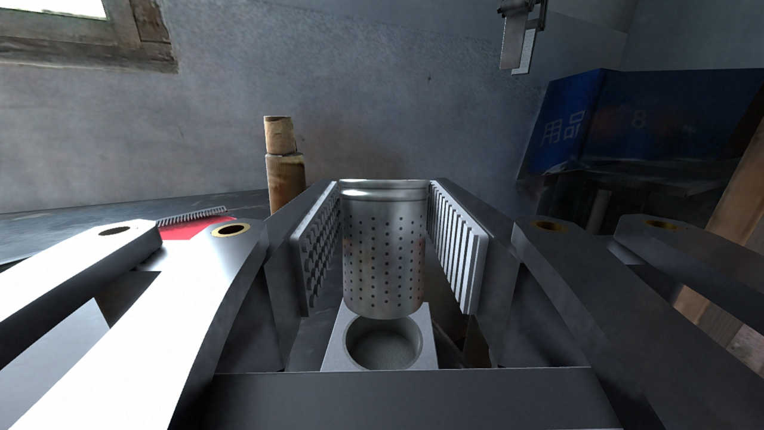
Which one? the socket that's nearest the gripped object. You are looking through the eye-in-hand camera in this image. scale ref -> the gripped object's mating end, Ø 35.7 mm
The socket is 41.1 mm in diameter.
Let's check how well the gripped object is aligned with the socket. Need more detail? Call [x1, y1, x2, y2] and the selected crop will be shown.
[230, 70, 590, 430]
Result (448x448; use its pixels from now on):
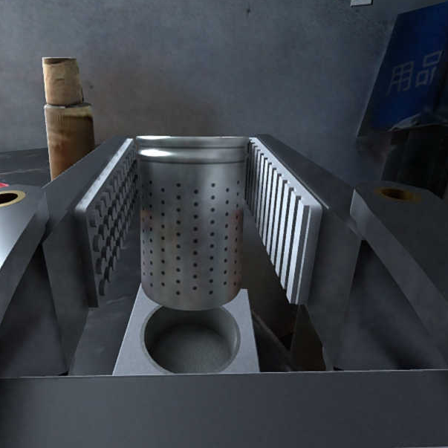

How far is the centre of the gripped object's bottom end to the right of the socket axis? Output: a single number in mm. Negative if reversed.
0.0

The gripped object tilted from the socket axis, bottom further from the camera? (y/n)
no

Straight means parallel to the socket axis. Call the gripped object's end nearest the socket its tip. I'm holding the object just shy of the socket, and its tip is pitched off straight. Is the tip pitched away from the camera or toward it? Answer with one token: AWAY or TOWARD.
TOWARD

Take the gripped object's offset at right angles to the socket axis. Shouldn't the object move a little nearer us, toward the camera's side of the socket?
No

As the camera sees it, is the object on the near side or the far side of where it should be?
the near side

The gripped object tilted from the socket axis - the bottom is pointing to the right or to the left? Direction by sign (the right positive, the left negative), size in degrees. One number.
1
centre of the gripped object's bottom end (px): [191, 286]
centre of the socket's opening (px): [190, 331]
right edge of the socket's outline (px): [236, 333]
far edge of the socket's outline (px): [190, 298]
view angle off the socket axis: 42°
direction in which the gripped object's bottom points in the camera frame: [-0.01, 0.99, 0.14]

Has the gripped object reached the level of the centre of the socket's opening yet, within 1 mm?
no
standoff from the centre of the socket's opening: 37.0 mm
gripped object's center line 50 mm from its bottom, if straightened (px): [193, 154]
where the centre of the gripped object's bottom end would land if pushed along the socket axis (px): [189, 358]
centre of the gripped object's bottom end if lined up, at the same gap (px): [191, 263]
